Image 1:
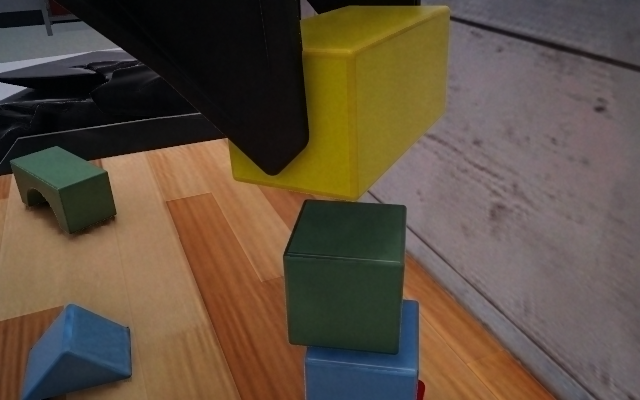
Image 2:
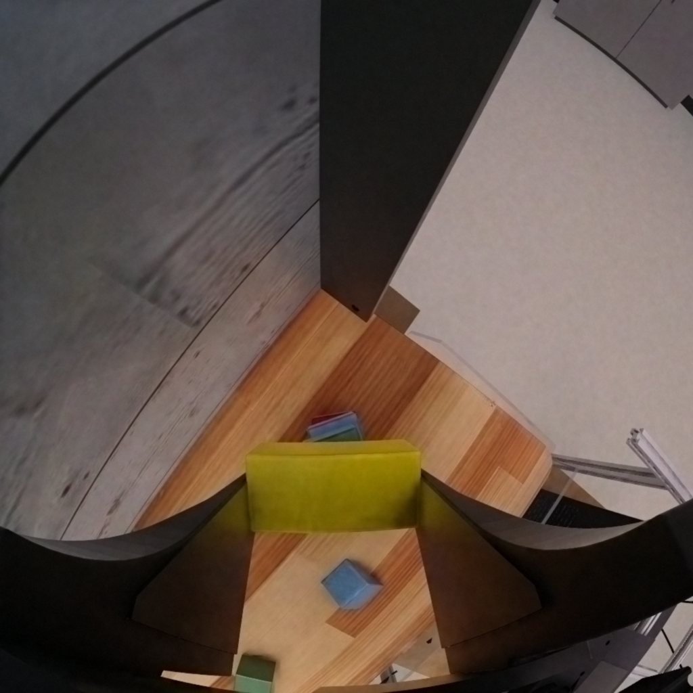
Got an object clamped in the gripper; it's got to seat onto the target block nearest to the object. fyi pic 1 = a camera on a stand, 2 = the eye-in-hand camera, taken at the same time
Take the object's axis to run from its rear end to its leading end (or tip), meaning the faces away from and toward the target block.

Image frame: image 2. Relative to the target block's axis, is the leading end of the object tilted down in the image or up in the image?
Up
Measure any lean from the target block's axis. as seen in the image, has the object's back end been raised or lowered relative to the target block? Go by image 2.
it's been lowered.
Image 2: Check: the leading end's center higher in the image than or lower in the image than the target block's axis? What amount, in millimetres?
0.5 mm lower
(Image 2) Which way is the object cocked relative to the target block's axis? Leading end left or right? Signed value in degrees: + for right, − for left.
1
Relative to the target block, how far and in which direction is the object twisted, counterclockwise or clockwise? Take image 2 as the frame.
It's twisted 19° clockwise.
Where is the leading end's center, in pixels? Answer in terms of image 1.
(352, 144)
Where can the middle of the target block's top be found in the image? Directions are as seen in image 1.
(348, 227)
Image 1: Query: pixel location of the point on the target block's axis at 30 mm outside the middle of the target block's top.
(349, 115)
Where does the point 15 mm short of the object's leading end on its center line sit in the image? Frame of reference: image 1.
(351, 82)
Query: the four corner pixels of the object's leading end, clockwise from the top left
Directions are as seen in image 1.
(230, 183), (350, 105), (446, 114), (356, 205)
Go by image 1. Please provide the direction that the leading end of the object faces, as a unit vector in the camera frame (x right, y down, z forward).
[0.05, 0.90, 0.43]
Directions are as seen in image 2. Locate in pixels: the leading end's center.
(333, 475)
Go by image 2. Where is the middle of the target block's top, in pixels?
(338, 465)
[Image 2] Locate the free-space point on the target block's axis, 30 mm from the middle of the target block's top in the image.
(341, 478)
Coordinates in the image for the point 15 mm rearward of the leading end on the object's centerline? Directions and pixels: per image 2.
(333, 484)
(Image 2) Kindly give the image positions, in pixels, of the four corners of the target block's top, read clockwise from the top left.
(298, 447), (356, 426), (376, 482), (320, 502)
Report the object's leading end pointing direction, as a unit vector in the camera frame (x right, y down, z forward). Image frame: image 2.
[-0.04, 0.11, 0.99]
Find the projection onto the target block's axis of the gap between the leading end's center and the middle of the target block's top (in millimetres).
21.8
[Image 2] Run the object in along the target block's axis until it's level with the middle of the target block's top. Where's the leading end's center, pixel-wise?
(332, 466)
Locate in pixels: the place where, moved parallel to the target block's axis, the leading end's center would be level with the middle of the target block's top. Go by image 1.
(351, 221)
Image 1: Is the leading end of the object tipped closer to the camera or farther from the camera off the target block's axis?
Closer
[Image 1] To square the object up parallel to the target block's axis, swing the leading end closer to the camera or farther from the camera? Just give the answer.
Farther
